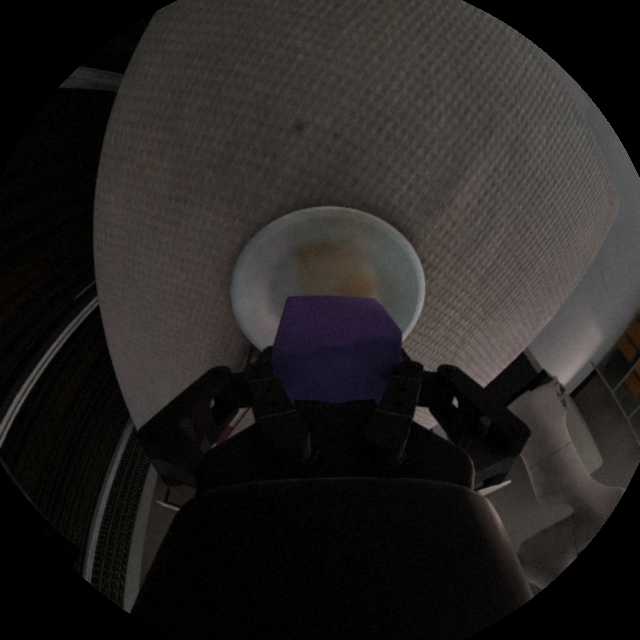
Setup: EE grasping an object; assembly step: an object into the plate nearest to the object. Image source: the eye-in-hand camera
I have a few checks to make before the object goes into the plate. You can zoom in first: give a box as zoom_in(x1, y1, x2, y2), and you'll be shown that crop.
zoom_in(190, 130, 540, 480)
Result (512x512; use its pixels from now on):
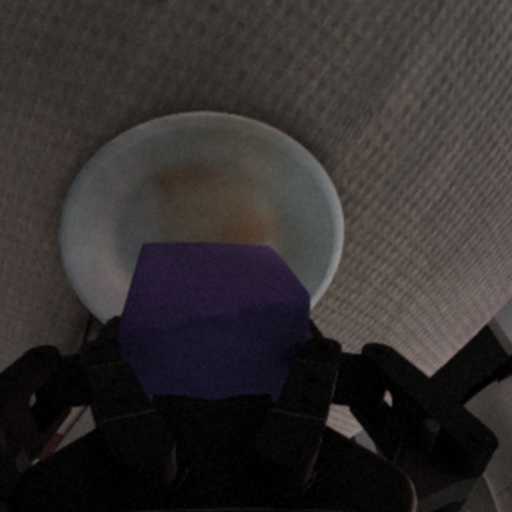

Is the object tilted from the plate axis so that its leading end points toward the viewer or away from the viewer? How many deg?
away, 6 deg

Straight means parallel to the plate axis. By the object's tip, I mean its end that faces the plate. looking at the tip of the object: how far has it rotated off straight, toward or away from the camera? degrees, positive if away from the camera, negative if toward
+6°

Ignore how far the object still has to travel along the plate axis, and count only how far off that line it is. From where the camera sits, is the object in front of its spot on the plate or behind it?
behind

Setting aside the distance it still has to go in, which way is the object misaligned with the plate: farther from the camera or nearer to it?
Farther

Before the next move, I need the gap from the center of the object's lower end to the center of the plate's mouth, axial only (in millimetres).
28.7 mm

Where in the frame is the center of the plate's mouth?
(199, 261)

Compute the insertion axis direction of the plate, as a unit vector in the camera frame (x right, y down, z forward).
[-0.01, -0.61, 0.79]

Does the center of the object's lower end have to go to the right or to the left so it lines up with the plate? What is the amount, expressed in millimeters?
left, 1.8 mm

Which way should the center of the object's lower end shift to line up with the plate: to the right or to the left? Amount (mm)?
left, 1.8 mm

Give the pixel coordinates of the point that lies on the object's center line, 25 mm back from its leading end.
(205, 330)

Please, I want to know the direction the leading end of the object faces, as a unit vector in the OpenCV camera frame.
[0.01, -0.52, 0.85]

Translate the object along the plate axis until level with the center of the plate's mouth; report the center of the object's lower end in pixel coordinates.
(202, 268)

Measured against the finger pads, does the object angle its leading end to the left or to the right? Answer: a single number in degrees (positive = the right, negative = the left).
-1

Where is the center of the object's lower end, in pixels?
(204, 300)
